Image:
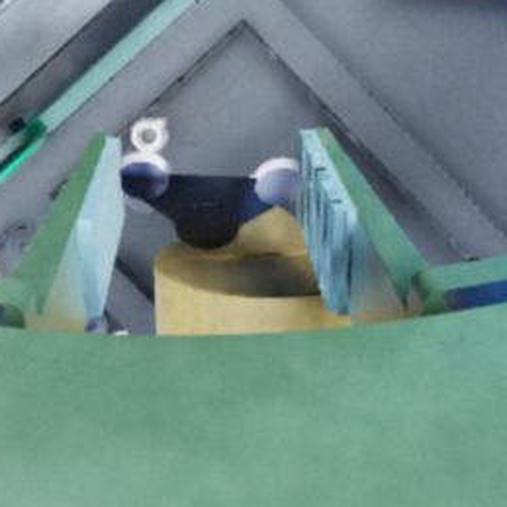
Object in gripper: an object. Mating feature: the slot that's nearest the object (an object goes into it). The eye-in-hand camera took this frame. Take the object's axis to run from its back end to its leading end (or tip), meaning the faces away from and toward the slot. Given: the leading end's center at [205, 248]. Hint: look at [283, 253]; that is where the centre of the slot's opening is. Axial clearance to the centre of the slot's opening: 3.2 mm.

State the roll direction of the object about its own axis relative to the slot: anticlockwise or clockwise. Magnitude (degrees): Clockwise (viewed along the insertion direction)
0°
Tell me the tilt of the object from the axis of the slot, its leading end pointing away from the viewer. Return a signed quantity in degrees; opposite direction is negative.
29
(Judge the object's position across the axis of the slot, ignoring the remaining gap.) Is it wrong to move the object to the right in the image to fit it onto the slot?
No
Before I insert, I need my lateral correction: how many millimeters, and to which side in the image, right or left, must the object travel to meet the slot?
21 mm, right
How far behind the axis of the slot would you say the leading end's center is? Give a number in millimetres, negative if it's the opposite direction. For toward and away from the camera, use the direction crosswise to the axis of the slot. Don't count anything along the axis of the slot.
-4
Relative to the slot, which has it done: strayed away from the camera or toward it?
toward
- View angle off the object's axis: 46°
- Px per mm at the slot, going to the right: 3.7
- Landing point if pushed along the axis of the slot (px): [205, 259]
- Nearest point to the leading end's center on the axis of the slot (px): [283, 242]
